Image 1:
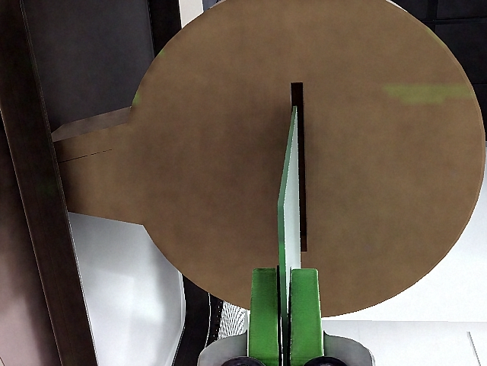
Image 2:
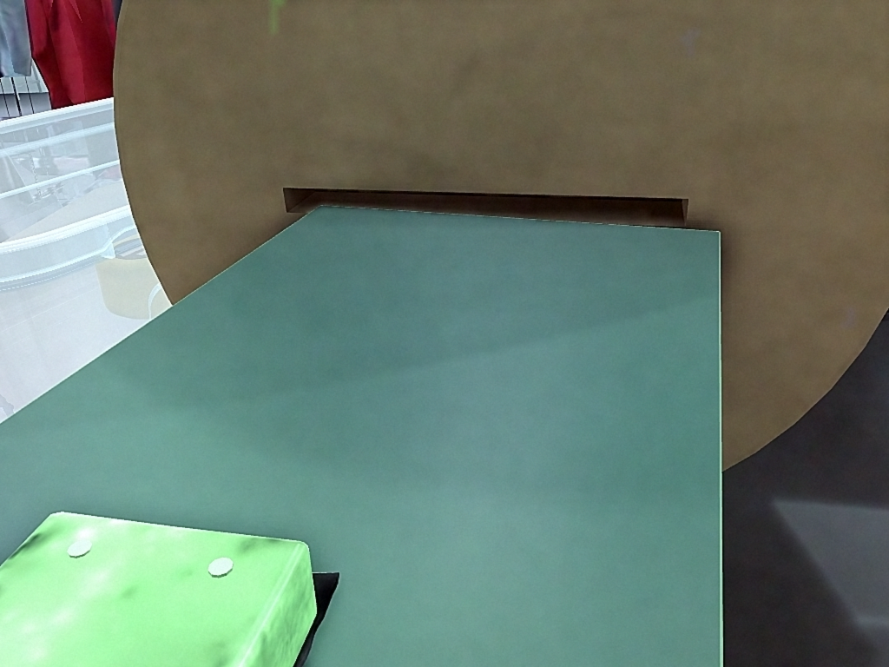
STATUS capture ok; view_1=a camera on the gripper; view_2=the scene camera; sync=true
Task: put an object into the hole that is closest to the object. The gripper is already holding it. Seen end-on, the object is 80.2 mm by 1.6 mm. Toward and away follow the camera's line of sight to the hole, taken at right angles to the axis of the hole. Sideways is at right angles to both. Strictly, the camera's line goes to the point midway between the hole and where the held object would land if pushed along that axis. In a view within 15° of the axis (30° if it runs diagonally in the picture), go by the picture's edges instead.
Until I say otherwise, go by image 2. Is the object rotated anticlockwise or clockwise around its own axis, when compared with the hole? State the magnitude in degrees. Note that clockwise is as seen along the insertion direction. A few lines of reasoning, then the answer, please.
Across its leading end, its midline runs from (321, 208) to (719, 235)
Matched to the hole, that would run from (321, 209) to (719, 234)
So it's rolled about 0°
So: 0°
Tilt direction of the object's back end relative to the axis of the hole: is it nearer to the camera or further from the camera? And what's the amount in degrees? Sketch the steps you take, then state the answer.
If it were straight, the object would be seen about 21° from end-on
It's seen about 24° from end-on
Its back end leans 24 - 21 = 3° further from the camera, so its leading end points nearer to the camera
So: 3° further
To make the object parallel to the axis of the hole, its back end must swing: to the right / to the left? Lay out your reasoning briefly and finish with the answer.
Leading end at (503, 220)
50 mm back along its center line: (414, 339)
If it were straight, that would be at (440, 338)
The difference has a component of 22.1 px to the left
At about 7.23 px/mm, that's 22.1 / 7.23 = 3.1 mm
Its back end leans asin(3.1 / 50) = 4° that way, so its leading end points to the right
So: Right
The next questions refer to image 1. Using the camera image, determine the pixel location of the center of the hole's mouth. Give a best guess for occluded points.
(298, 172)
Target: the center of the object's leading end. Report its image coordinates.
(297, 192)
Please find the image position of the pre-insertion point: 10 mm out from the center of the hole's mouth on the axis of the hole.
(298, 181)
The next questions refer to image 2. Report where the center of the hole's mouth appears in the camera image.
(472, 206)
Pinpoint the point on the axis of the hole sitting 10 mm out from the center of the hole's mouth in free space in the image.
(461, 222)
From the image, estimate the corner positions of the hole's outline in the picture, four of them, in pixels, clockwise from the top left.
(282, 187), (688, 198), (685, 226), (286, 212)
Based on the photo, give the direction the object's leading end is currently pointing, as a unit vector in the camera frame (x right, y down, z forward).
[0.32, -0.46, 0.83]
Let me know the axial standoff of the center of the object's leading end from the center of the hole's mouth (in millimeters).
5.6
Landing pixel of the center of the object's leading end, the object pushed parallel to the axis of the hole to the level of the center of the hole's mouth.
(508, 211)
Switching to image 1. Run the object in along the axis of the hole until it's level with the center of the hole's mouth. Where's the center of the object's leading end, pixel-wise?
(297, 187)
